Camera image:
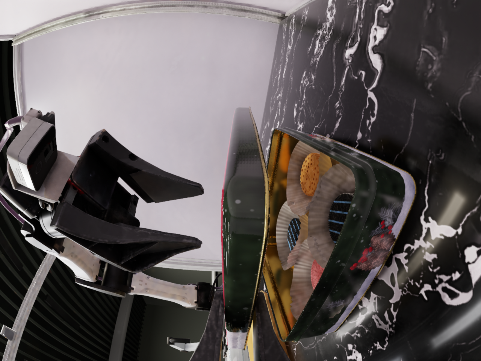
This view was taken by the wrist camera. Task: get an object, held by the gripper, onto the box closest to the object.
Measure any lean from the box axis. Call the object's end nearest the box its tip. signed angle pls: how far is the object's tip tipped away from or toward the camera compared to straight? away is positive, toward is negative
-9°

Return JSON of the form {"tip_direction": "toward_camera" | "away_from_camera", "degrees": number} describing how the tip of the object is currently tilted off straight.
{"tip_direction": "toward_camera", "degrees": 9}

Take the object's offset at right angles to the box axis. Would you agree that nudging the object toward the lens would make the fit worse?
Yes
